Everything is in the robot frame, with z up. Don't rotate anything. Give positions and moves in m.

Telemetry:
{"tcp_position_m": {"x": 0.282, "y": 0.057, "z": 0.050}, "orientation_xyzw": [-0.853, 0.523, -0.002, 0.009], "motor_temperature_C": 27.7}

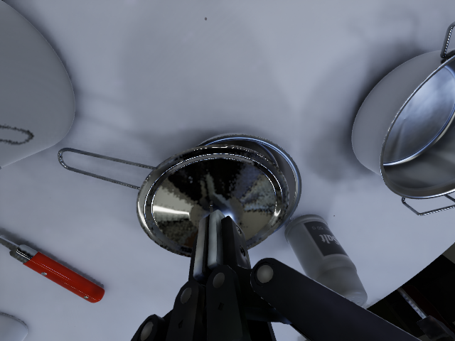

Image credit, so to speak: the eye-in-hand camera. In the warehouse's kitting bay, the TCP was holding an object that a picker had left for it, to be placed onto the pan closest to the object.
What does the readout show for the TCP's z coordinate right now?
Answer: 0.050 m
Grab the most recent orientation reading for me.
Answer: [-0.853, 0.523, -0.002, 0.009]
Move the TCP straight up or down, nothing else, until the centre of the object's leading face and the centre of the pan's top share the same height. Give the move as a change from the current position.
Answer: {"x": 0.000, "y": 0.000, "z": -0.013}
